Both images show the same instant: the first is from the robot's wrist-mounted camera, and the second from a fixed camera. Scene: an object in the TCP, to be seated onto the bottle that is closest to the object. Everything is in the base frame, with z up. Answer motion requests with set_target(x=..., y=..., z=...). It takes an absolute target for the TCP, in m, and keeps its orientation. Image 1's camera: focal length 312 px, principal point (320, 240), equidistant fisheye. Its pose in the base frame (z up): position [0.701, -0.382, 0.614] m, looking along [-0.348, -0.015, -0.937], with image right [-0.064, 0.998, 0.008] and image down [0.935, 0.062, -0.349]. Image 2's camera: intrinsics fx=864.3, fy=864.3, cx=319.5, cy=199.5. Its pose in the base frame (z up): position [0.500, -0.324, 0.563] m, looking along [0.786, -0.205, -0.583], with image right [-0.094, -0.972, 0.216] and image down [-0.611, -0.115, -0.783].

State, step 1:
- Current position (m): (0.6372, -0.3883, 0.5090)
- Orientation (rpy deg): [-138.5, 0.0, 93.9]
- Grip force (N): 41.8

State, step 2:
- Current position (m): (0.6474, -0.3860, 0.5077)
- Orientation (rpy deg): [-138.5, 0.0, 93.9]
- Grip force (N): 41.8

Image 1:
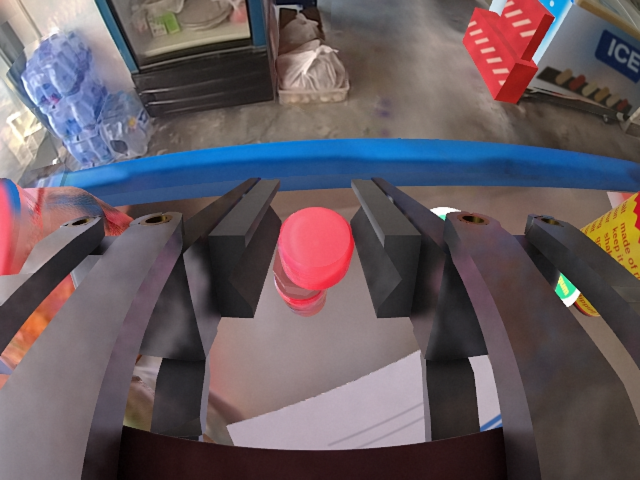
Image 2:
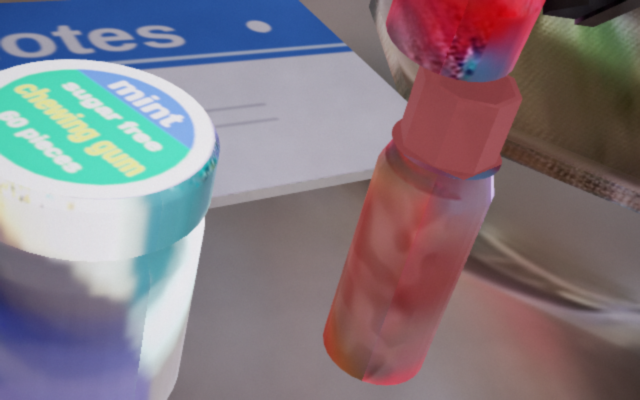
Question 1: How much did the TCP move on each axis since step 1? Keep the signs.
(0.0102, 0.0023, -0.0013)
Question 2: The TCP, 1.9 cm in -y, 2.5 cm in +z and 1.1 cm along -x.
set_target(x=0.6364, y=-0.4050, z=0.5327)
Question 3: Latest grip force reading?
41.8 N
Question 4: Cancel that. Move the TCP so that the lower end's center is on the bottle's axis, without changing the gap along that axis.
set_target(x=0.6480, y=-0.3937, z=0.5077)
